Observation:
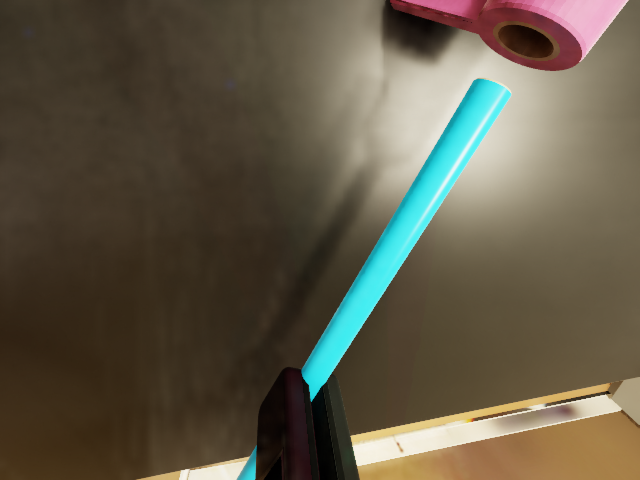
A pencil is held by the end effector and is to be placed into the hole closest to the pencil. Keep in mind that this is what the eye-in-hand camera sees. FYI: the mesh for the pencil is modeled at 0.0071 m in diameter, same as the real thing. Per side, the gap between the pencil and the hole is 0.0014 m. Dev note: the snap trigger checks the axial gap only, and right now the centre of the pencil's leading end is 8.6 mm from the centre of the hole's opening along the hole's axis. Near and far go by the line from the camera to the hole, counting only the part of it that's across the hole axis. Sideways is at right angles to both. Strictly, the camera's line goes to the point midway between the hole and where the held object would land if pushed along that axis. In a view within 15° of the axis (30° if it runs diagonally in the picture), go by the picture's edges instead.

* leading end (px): (492, 86)
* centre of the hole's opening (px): (524, 42)
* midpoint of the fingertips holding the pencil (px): (297, 389)
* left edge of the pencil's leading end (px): (474, 79)
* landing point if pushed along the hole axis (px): (526, 37)
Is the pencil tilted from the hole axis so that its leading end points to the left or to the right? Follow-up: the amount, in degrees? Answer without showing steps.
2.9 degrees left
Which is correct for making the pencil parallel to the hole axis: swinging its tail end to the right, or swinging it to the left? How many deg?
2.9 degrees left
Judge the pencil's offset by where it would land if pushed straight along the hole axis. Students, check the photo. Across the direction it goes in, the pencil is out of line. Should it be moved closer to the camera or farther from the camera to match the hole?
Farther
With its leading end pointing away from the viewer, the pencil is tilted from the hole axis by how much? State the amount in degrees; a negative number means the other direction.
2.1
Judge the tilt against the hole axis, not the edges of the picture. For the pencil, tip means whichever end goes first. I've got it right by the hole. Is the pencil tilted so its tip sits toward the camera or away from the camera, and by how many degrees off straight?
Tip away from the camera, 2.1°
